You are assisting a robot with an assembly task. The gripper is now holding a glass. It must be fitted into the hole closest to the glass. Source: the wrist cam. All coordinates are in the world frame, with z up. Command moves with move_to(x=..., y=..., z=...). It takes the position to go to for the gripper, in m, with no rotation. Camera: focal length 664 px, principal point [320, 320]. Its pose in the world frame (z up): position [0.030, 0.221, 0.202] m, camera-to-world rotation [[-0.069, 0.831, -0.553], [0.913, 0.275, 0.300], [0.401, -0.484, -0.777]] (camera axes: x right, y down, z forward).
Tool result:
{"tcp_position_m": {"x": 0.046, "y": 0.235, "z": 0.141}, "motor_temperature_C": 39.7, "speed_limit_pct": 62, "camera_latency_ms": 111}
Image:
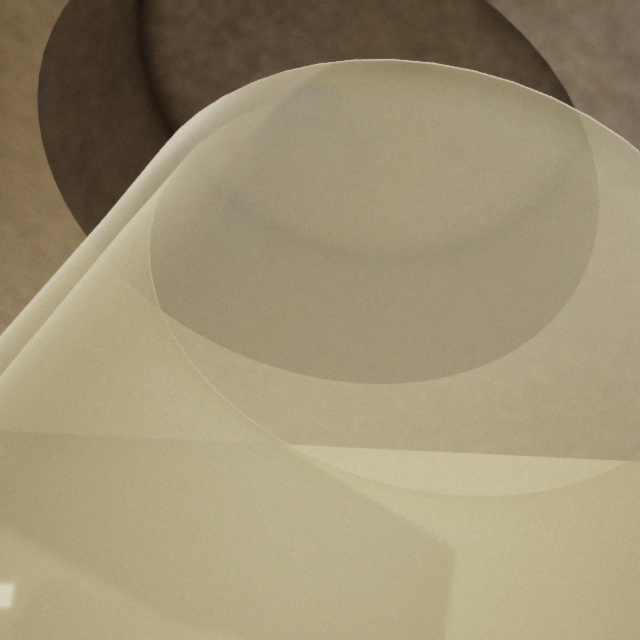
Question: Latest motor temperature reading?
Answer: 39.7 C

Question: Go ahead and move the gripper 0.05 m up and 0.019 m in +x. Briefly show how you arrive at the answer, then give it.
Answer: Now at {"x": 0.046, "y": 0.235, "z": 0.141}
Move by {"x": 0.019, "y": 0.000, "z": 0.050}
x: 0.046 + 0.019 = 0.065
y: 0.235 + 0.000 = 0.235
z: 0.141 + 0.050 = 0.191
Final answer: move_to(x=0.065, y=0.235, z=0.191)

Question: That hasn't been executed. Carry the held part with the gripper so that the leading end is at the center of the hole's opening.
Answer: move_to(x=0.031, y=0.223, z=0.138)
